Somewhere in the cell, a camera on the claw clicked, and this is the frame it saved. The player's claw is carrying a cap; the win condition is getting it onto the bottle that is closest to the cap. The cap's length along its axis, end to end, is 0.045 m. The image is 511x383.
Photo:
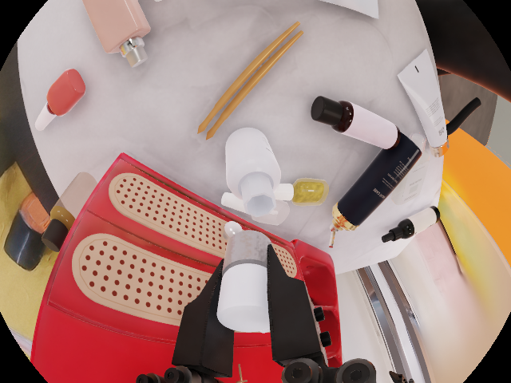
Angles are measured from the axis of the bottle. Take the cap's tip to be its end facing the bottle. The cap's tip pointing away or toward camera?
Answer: away
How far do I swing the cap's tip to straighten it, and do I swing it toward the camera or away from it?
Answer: 17°, toward the camera
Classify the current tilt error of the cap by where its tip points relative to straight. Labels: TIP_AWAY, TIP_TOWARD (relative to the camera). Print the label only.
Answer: TIP_AWAY
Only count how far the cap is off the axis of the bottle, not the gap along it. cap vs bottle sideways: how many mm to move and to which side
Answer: 10 mm, right
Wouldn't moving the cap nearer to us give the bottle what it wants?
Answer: Yes
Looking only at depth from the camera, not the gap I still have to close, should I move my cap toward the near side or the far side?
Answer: Toward the near side.
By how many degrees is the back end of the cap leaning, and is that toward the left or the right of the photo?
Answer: 5°, toward the left.
